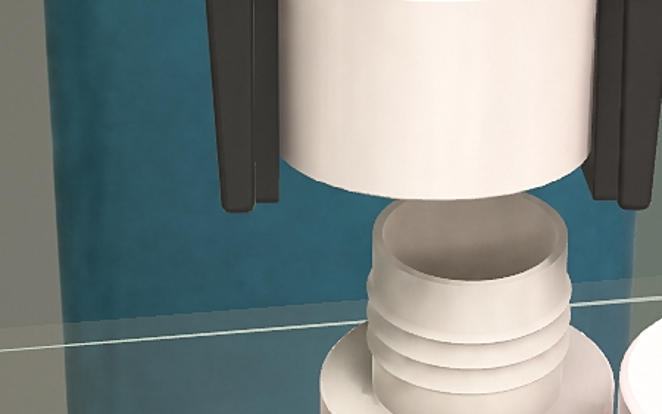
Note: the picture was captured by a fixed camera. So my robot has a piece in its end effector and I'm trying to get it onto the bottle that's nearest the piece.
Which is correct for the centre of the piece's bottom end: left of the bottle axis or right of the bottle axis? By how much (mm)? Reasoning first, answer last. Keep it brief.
Lower end at [432, 141], bottle at [470, 233]
Gap along the axis ≈ 20.7 mm
Pushed straight on, it lands at [430, 279]
Its miss has a component of 38.9 px left
Scale that way ≈ 7.59 px/mm
Offset = 38.9 / 7.59 = 5.1 mm
Answer: Left, 5.1 mm
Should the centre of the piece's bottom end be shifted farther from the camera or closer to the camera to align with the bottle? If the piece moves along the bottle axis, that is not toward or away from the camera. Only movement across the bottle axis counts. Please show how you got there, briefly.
Lower end at [432, 141], bottle at [470, 233]
Gap along the axis ≈ 20.7 mm
Pushed straight on, it lands at [430, 279]
Its miss has a component of 46.4 px closer to the camera
Scale that way ≈ 4.08 px/mm
Offset = 46.4 / 4.08 = 11.4 mm
Answer: Farther
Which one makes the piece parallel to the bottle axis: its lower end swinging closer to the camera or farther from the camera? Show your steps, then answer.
If it were straight, the piece would be seen about 59° from end-on
It's seen about 69° from end-on
Its tail end leans 69 - 59 = 10° farther from the camera, so its lower end points closer to the camera
Answer: Farther
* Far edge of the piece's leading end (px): [434, 86]
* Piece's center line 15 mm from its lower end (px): [434, 29]
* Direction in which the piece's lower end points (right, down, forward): [0.00, 0.91, 0.42]
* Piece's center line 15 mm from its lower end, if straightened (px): [433, 37]
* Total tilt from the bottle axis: 9°
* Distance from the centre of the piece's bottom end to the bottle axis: 12.5 mm
